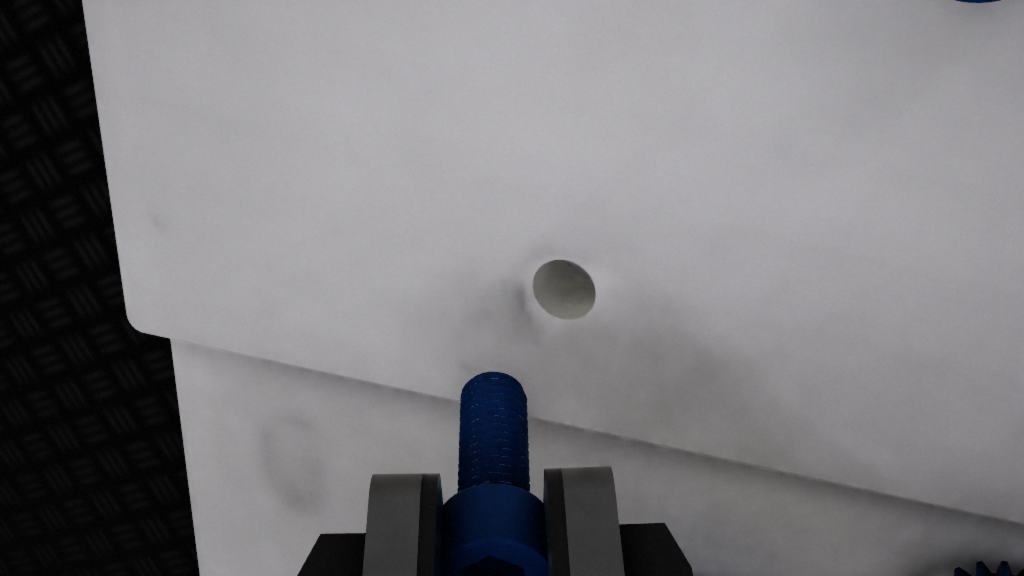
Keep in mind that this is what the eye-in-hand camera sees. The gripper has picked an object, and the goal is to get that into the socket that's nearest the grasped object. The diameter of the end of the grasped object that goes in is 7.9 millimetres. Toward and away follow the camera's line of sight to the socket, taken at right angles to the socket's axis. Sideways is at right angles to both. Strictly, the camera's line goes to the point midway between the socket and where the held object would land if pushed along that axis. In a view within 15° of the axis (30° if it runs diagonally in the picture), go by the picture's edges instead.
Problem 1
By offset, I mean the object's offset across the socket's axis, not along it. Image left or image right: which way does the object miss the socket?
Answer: Image right
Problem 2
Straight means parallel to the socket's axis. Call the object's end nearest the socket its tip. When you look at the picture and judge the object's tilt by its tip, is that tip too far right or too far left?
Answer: The tip is too far left.
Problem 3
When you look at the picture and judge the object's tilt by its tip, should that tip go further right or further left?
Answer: The tip should go further right.
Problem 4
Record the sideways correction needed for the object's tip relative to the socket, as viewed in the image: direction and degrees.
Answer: Right, 24°
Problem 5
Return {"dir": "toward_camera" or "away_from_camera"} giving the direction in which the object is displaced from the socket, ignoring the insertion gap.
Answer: {"dir": "away_from_camera"}
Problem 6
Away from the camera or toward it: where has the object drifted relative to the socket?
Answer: Away from it
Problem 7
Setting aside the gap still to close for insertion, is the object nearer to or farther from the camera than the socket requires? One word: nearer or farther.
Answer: farther
